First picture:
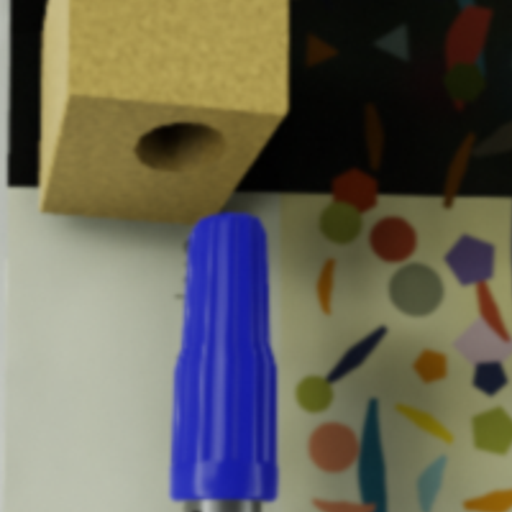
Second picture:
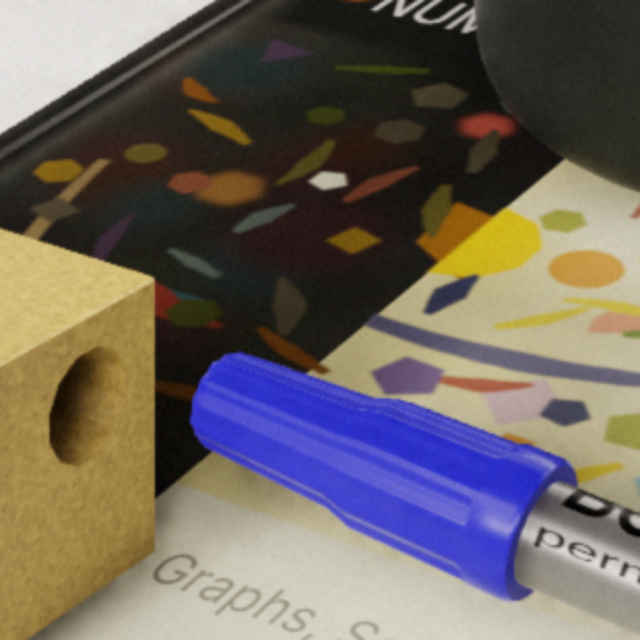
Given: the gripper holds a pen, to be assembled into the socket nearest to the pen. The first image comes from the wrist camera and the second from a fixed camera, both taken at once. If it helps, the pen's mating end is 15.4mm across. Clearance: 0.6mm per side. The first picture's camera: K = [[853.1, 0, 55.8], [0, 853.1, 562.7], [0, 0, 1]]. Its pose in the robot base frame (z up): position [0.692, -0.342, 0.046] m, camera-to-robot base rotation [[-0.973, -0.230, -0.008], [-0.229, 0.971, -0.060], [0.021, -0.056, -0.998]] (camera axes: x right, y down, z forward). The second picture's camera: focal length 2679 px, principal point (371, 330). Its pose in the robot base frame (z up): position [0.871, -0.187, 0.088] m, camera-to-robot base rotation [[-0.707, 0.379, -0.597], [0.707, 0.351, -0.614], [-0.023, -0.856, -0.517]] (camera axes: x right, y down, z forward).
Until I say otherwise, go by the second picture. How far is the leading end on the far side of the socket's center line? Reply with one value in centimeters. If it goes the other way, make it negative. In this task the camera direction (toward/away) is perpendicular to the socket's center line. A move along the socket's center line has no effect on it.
0.53
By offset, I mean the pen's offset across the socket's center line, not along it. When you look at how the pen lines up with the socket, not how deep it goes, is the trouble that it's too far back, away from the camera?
Yes
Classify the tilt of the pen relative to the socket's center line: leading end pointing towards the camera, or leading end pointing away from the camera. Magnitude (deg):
4° towards
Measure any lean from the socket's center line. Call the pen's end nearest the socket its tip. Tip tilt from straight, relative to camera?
4° toward the camera.
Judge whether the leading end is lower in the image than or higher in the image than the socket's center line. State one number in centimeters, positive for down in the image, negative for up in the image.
-0.69
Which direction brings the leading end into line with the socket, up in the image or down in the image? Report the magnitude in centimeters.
0.69 cm down
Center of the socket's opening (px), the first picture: (180, 148)
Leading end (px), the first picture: (227, 224)
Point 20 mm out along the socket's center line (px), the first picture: (178, 254)
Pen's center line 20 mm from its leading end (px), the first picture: (225, 336)
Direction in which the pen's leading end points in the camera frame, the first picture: [0.01, -1.00, -0.03]
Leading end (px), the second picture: (215, 395)
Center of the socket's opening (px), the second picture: (88, 406)
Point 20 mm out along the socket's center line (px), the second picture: (208, 448)
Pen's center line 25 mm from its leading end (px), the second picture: (373, 462)
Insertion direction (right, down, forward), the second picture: [-0.84, -0.26, 0.47]
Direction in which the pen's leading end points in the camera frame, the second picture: [-0.84, -0.34, 0.42]
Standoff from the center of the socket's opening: 1.51 cm
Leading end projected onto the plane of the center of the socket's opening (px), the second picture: (125, 365)
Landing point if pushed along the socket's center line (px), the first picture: (228, 143)
